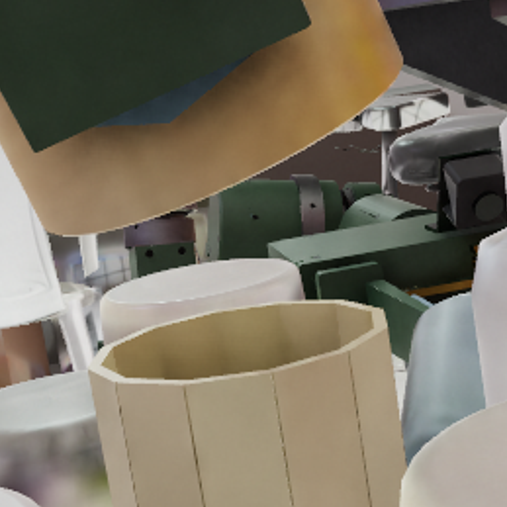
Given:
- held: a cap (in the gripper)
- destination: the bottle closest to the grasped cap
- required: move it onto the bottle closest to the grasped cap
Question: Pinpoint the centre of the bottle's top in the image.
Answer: (238, 337)
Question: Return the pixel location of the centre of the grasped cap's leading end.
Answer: (221, 141)
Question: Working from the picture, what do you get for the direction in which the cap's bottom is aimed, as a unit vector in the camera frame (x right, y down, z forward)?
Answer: [0.41, 0.86, 0.30]
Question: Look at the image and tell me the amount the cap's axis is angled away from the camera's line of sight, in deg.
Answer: 79°
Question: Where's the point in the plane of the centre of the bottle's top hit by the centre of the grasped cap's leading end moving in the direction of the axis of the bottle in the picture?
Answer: (255, 354)
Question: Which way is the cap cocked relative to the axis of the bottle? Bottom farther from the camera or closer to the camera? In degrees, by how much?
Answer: Farther, 8°
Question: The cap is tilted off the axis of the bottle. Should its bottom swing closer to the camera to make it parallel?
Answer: Yes
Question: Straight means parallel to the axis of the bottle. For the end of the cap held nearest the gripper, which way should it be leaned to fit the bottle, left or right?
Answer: right
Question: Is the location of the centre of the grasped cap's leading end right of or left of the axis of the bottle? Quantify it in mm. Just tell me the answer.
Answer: Right, 1 mm
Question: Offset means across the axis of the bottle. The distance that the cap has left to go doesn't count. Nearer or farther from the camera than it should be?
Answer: nearer
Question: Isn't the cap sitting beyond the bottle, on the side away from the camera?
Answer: No
